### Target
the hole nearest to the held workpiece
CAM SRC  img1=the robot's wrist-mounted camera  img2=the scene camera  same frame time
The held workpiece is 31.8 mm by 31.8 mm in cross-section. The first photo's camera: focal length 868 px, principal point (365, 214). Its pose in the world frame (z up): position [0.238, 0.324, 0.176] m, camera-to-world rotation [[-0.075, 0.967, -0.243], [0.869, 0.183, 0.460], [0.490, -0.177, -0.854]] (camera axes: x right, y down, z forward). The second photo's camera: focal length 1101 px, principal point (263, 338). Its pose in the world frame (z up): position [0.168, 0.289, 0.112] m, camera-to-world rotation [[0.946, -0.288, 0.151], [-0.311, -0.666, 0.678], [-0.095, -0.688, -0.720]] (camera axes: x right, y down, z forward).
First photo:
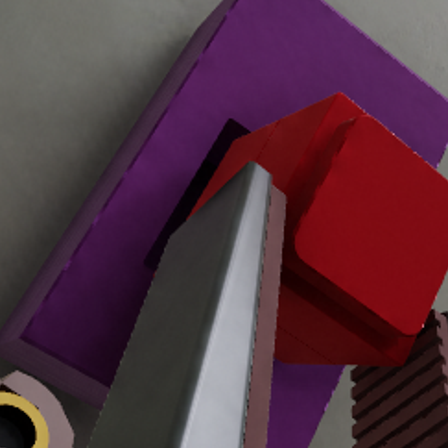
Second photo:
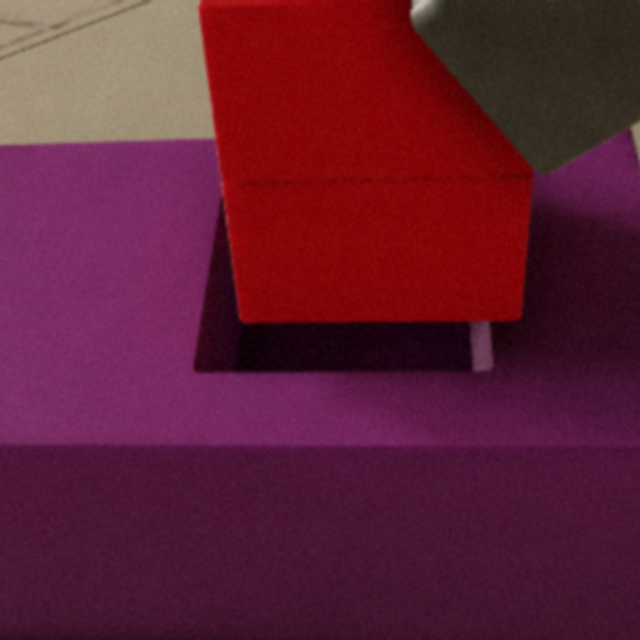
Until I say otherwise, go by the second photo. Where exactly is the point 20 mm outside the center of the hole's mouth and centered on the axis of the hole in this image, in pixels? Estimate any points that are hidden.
(337, 140)
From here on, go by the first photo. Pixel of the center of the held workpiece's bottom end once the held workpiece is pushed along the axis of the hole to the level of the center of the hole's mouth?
(251, 255)
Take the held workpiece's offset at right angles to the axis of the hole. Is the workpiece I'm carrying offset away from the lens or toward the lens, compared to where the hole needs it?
It's offset toward the lens.
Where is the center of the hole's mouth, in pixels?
(260, 235)
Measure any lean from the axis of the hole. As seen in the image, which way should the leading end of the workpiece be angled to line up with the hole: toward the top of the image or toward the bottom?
bottom
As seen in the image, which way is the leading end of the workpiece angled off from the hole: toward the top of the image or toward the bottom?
top
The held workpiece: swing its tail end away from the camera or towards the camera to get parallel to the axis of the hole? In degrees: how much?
3.2° towards
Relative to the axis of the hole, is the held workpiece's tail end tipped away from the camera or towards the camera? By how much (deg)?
3.2° away
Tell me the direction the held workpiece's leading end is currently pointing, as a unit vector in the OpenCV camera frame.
[-0.56, 0.13, 0.82]
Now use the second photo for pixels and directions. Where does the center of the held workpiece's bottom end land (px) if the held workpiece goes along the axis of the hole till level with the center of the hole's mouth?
(380, 267)
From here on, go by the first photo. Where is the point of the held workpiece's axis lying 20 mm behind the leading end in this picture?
(312, 241)
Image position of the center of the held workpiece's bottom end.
(260, 251)
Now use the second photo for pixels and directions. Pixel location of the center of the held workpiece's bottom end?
(380, 239)
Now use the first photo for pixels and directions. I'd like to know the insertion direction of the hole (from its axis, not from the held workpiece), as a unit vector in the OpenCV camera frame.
[-0.49, 0.18, 0.85]
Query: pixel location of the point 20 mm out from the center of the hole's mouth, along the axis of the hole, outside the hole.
(303, 218)
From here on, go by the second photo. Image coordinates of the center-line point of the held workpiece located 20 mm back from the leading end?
(376, 94)
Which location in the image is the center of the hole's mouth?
(344, 269)
